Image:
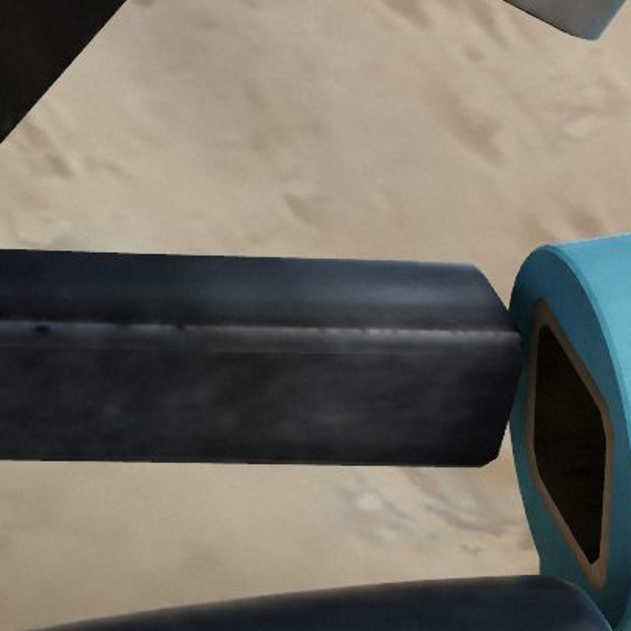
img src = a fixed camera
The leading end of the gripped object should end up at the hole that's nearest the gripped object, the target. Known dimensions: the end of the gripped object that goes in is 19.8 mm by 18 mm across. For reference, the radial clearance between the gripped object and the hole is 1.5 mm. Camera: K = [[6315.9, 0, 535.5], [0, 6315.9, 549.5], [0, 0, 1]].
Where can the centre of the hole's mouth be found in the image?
(568, 444)
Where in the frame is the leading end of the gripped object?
(487, 365)
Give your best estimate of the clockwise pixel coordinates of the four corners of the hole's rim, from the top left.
(539, 310), (608, 423), (598, 578), (531, 463)
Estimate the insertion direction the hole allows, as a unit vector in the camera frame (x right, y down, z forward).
[0.94, -0.16, 0.29]
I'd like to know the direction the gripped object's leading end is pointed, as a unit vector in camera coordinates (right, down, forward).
[0.91, 0.00, 0.40]
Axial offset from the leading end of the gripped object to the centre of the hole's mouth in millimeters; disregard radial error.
4.9 mm
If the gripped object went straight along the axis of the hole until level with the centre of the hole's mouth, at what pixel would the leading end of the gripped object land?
(528, 358)
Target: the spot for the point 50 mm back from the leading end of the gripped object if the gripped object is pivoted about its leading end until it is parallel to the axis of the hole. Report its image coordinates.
(59, 431)
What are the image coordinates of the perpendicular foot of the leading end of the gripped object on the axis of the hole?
(527, 450)
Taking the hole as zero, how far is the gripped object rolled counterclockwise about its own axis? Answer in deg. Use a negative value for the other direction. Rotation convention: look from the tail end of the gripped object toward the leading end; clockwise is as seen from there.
+1
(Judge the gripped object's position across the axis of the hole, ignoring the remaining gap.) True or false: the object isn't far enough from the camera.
False
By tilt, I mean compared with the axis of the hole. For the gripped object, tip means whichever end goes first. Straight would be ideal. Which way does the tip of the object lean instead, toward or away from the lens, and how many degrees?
Away from the lens, 7°
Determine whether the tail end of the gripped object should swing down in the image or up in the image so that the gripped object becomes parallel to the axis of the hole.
Down
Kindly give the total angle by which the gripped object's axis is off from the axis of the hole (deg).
11 deg
